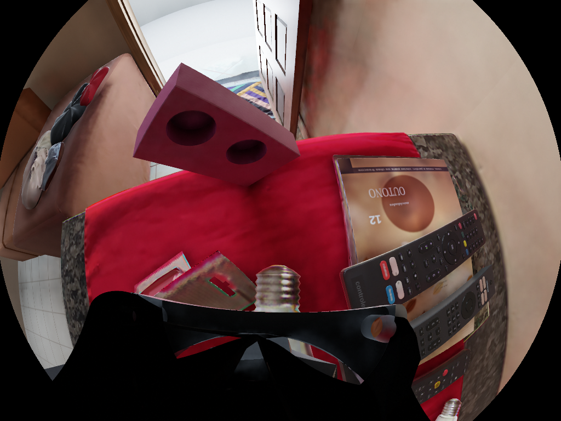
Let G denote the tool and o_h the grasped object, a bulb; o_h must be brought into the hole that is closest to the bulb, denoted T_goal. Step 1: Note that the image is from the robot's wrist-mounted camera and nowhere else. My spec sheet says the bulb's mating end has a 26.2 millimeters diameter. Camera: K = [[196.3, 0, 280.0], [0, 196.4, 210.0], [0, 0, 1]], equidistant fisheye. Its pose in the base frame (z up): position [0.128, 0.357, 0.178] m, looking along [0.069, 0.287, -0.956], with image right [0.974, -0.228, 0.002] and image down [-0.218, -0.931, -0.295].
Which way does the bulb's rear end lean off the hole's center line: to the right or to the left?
left

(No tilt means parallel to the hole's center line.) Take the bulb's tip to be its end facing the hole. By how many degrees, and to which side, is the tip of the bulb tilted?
15° to the right

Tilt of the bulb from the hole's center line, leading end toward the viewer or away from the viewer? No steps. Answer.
away

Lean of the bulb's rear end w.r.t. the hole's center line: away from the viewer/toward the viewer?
toward

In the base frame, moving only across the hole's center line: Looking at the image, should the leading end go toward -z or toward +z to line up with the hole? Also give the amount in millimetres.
+z, 0.2 mm

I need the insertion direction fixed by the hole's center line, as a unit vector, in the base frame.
[0.00, 1.00, 0.00]

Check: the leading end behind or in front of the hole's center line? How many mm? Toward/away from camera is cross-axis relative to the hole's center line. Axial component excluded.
behind, 0.1 mm

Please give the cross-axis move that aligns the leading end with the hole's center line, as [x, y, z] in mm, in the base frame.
[-4.9, 0.0, 0.2]
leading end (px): (278, 265)
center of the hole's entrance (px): (246, 152)
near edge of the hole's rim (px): (243, 140)
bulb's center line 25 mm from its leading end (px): (277, 307)
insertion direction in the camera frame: [-0.23, -0.93, 0.29]
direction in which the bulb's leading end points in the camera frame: [0.03, -0.92, 0.39]
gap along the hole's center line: 80.8 mm
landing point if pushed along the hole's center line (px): (253, 151)
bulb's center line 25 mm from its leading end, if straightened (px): (288, 306)
